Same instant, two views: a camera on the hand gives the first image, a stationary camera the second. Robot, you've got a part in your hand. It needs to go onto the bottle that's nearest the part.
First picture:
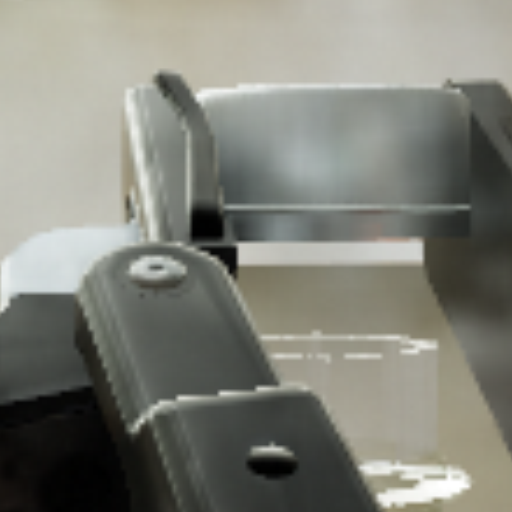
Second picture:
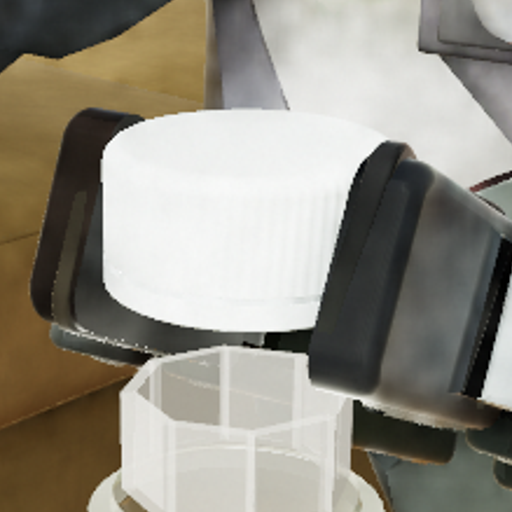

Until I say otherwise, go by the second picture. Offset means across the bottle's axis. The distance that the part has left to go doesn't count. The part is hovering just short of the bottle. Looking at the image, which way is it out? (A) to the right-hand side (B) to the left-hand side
A
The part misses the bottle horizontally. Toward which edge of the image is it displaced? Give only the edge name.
right
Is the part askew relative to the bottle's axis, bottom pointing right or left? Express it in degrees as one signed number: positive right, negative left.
0
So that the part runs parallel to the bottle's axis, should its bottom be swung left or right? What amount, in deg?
0°
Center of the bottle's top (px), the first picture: [320, 345]
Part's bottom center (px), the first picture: [325, 237]
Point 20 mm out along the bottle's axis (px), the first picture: [322, 142]
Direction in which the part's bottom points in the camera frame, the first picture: [0.00, 0.99, -0.13]
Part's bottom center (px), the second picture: [249, 279]
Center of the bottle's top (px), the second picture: [238, 387]
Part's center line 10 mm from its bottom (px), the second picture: [251, 182]
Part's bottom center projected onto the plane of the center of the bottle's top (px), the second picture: [248, 380]
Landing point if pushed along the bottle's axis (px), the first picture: [324, 347]
